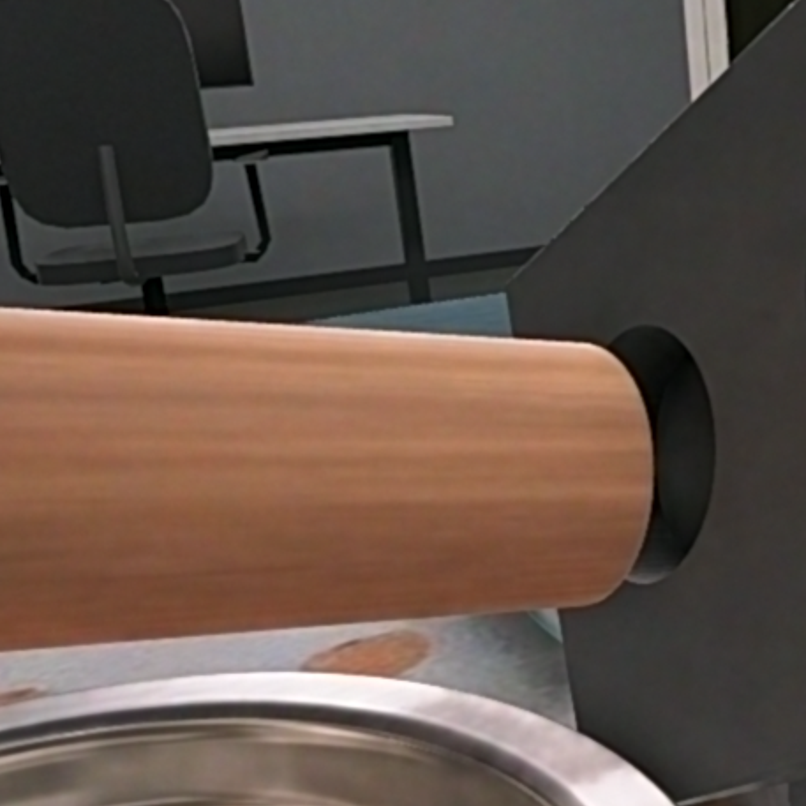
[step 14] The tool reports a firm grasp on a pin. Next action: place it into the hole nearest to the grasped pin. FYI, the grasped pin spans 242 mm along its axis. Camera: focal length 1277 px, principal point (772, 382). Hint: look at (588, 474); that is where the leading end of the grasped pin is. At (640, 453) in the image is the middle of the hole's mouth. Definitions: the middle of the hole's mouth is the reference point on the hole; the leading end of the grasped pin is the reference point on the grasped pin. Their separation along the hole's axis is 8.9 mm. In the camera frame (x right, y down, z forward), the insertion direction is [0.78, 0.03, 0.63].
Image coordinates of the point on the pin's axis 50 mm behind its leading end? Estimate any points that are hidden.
(28, 482)
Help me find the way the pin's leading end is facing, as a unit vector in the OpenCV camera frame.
[0.78, 0.03, 0.62]
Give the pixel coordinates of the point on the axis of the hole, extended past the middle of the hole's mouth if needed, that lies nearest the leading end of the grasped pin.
(568, 454)
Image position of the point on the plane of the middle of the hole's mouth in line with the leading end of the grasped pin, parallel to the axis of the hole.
(661, 473)
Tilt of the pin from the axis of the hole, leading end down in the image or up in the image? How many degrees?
0°
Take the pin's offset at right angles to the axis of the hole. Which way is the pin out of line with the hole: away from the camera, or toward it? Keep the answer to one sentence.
It is out of line toward the camera.
